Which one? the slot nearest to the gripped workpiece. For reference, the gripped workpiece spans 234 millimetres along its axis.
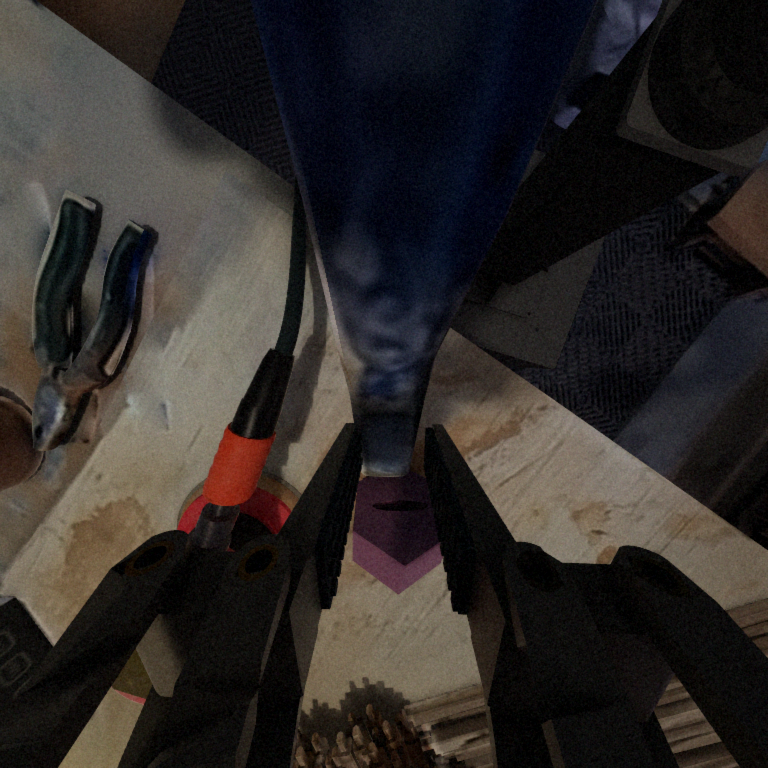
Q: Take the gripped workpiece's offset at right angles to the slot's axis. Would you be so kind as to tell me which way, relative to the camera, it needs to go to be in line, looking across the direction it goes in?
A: Toward the camera
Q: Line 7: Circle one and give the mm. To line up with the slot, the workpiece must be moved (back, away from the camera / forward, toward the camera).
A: Forward, toward the camera, 11 mm
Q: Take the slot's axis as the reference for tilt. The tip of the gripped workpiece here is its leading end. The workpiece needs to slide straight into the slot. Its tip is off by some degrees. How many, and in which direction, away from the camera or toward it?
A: 20 degrees, away from the camera.
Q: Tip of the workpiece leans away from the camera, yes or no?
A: Yes
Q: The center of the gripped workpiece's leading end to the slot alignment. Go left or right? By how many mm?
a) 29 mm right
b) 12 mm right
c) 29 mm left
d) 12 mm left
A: b
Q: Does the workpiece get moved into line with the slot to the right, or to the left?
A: right
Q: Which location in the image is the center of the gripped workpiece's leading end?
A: (384, 475)
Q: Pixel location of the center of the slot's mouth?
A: (400, 505)
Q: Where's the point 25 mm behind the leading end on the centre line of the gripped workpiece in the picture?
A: (386, 459)
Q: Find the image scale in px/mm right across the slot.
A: 1.8
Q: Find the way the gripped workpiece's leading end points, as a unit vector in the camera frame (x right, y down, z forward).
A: [-0.04, 0.64, 0.77]
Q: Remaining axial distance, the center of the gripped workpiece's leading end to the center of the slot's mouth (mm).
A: 9 mm
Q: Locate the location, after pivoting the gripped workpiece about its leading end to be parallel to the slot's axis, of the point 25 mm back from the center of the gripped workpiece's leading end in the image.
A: (387, 445)
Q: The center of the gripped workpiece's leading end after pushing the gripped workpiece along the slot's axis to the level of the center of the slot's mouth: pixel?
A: (383, 485)
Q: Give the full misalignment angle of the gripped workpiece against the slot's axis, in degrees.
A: 20
